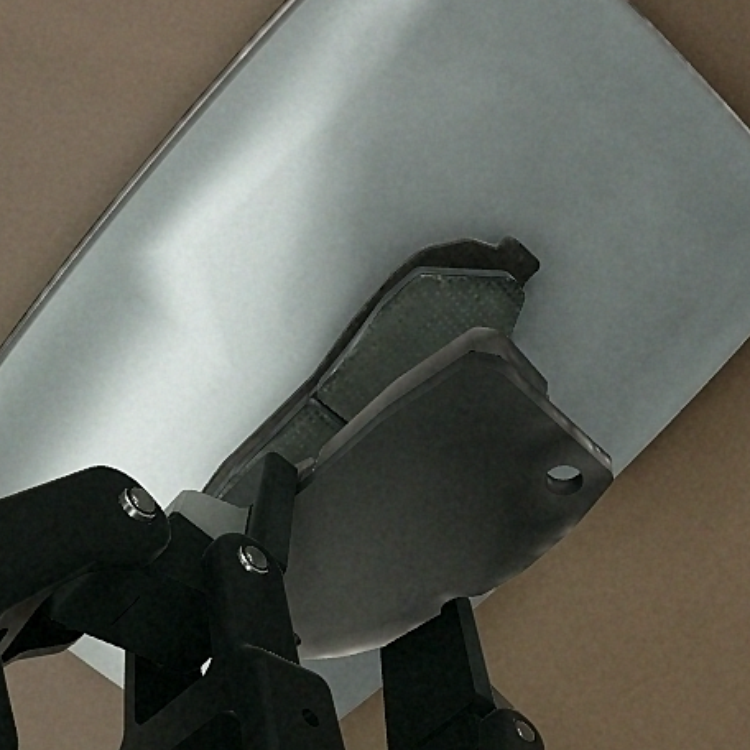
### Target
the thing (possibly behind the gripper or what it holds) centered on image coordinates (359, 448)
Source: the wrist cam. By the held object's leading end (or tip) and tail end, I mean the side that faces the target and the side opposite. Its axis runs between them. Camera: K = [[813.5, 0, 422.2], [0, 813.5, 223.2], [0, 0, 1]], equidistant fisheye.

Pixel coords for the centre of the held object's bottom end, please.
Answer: [360, 481]

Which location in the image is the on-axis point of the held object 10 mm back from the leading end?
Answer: [350, 514]

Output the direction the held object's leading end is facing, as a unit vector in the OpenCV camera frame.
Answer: [0.14, -0.37, 0.92]

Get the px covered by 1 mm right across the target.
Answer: 4.4

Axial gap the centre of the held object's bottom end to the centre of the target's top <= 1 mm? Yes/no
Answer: No

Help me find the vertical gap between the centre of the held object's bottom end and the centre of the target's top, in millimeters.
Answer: 25.9 mm

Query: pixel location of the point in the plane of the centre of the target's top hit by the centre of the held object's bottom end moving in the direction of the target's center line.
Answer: [361, 429]

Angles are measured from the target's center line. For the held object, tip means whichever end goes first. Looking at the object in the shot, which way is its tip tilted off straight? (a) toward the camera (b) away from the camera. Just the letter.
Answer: a

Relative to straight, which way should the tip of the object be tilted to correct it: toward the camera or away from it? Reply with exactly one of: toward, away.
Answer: away

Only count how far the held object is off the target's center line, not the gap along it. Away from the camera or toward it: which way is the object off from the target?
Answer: toward

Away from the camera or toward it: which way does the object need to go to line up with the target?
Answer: away

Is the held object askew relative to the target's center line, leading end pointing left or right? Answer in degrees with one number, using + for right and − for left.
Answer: 11
